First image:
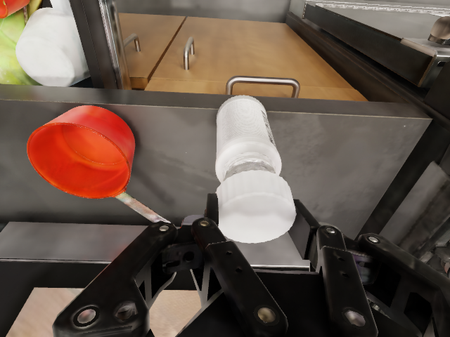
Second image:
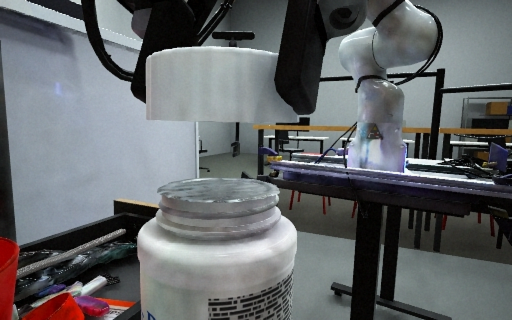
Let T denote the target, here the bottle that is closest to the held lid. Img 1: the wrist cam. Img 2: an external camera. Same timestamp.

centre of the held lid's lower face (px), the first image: [252, 198]
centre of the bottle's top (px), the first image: [250, 181]
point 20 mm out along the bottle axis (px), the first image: [252, 201]
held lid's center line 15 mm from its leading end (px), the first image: [254, 215]
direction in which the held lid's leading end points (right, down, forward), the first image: [-0.02, -0.66, 0.75]
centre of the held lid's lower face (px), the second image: [224, 120]
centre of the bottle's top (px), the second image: [220, 185]
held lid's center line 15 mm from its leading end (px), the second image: [224, 76]
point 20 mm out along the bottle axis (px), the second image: [220, 126]
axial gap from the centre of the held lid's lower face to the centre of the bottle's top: 0.022 m
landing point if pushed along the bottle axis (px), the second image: [224, 183]
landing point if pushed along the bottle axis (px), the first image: [249, 176]
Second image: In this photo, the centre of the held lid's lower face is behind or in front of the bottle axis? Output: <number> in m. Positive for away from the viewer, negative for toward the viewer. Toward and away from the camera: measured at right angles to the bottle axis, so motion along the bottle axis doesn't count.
0.005
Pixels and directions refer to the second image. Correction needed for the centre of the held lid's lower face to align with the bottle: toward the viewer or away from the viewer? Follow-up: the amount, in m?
toward, 0.005 m
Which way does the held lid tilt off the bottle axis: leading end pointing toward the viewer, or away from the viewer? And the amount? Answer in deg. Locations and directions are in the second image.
away, 1°
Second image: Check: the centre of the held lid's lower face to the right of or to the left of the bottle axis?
right
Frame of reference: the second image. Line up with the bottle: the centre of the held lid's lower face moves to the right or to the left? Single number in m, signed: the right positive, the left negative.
-0.001
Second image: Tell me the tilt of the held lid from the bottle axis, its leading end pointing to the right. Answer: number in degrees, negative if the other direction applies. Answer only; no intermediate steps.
0
